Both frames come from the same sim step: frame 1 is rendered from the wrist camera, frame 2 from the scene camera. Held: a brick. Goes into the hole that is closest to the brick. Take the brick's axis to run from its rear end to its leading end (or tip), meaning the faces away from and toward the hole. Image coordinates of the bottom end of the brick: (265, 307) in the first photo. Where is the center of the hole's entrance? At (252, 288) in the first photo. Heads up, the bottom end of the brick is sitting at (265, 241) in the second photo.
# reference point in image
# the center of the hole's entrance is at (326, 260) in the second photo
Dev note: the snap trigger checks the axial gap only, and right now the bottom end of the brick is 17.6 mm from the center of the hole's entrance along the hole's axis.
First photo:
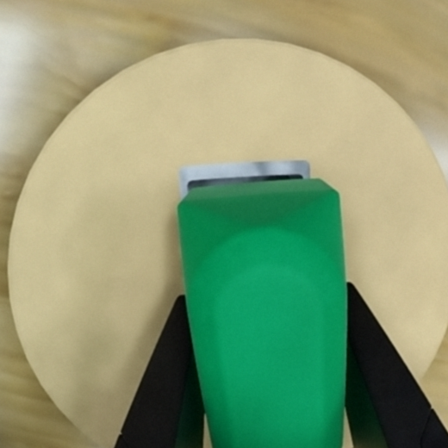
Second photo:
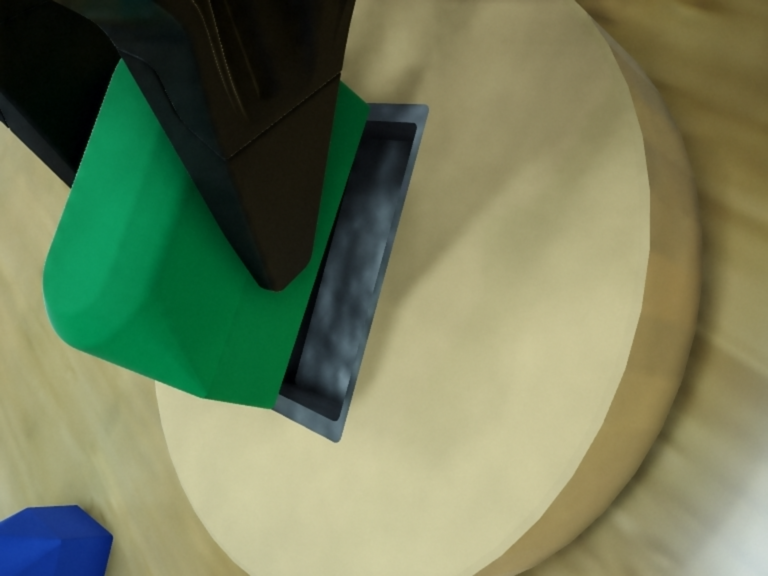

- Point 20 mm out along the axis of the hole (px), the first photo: (266, 308)
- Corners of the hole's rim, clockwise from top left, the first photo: (186, 180), (303, 174), (307, 380), (207, 394)
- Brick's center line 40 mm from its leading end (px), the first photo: (275, 400)
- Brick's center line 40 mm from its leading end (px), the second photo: (109, 168)
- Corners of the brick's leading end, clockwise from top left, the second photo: (259, 97), (372, 104), (273, 411), (167, 369)
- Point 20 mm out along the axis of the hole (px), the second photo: (257, 240)
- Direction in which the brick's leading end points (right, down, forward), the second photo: [0.50, 0.24, 0.83]
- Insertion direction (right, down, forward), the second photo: [0.66, 0.17, 0.73]
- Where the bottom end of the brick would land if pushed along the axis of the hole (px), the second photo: (326, 258)
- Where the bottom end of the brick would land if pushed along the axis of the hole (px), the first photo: (253, 289)
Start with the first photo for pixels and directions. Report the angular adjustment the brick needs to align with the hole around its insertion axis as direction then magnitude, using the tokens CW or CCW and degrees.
CW 2
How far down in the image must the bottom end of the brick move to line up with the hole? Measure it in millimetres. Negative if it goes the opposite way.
0
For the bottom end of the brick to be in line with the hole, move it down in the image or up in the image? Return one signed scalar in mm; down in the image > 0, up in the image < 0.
0
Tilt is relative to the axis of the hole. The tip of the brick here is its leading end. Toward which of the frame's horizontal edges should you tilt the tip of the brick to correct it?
Toward the bottom edge
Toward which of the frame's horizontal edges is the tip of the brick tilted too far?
Toward the top edge
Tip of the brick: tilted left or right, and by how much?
Right by 9°
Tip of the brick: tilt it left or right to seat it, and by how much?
Left by 9°
